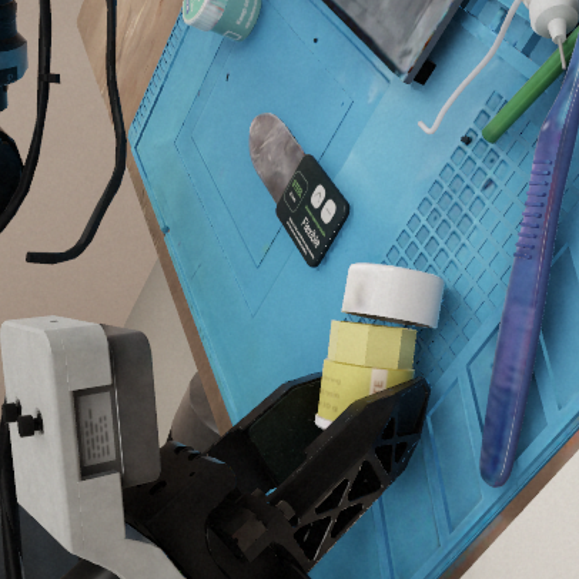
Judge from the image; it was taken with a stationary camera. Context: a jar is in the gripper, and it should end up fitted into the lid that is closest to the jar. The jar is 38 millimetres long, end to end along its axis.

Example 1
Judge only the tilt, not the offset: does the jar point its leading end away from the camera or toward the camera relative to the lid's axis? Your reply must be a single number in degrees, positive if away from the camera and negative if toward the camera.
-3.5
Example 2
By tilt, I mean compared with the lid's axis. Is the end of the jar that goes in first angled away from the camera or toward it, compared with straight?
toward
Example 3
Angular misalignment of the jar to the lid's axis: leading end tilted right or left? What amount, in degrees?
3.0° left
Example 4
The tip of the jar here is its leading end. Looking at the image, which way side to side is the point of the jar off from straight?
Left
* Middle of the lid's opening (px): [389, 319]
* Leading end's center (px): [373, 325]
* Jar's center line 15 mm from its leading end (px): [369, 366]
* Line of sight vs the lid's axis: 87.2°
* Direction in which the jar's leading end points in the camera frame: [0.12, -0.99, -0.03]
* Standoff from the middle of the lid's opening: 2.8 mm
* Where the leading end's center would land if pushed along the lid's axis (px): [375, 317]
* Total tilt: 4.6°
